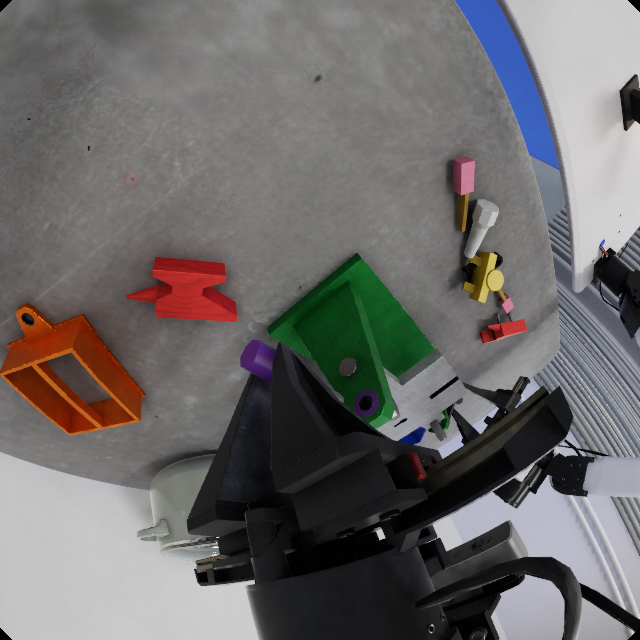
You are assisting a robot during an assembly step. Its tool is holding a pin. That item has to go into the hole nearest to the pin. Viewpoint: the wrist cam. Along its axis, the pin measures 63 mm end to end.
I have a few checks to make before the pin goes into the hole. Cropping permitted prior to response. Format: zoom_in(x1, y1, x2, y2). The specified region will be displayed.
zoom_in(310, 360, 410, 460)
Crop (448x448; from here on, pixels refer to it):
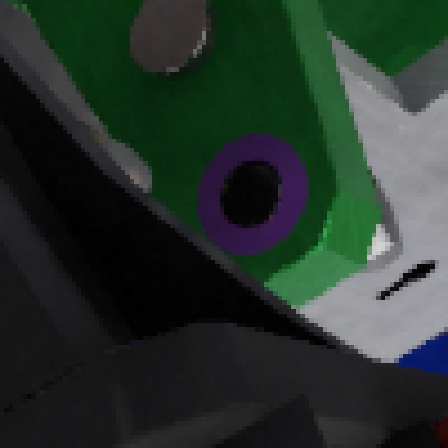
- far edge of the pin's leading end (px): (118, 178)
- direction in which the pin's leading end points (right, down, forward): [0.68, 0.49, 0.55]
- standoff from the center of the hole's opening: 0.0296 m
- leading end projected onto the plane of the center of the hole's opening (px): (249, 235)
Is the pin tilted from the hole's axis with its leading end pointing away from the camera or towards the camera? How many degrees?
Unclear from this view: somewhere between 39.0° towards and 3.0° towards. I'd look again from closer, or from another side.
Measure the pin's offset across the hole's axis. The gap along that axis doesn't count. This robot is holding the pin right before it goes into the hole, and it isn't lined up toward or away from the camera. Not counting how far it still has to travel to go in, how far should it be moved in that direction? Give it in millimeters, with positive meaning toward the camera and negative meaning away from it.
-2.7 mm
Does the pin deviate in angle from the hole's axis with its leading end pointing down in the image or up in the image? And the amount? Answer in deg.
Hard to tell from this view: somewhere between 12.0° up and 23.0° down. I'd look again from closer, or from another side.
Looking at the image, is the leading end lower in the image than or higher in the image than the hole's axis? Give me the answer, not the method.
lower
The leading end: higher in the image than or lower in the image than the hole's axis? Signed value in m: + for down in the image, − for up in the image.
0.0055
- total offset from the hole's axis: 0.0061 m
